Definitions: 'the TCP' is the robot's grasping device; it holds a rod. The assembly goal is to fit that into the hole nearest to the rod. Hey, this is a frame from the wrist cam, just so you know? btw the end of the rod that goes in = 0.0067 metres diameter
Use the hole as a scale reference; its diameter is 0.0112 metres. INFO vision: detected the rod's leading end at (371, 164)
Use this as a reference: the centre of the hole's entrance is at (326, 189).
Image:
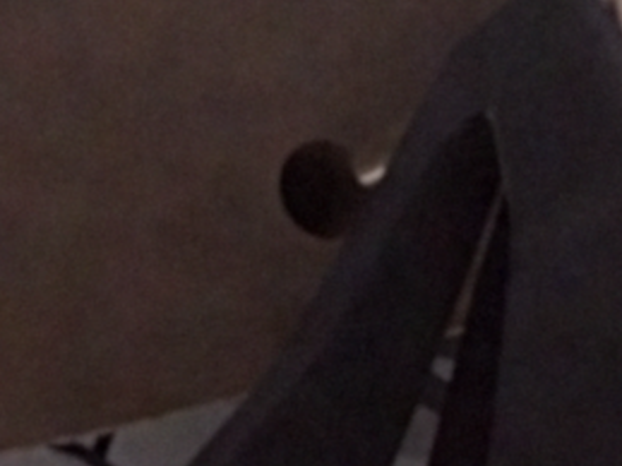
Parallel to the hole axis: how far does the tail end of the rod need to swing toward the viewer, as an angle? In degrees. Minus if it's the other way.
6

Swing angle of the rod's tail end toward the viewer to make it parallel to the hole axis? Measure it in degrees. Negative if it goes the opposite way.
6

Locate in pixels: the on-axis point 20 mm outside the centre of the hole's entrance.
(418, 143)

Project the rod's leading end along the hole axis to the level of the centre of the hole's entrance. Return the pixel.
(328, 186)

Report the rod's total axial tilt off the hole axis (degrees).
6°

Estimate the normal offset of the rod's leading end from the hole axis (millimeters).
1 mm
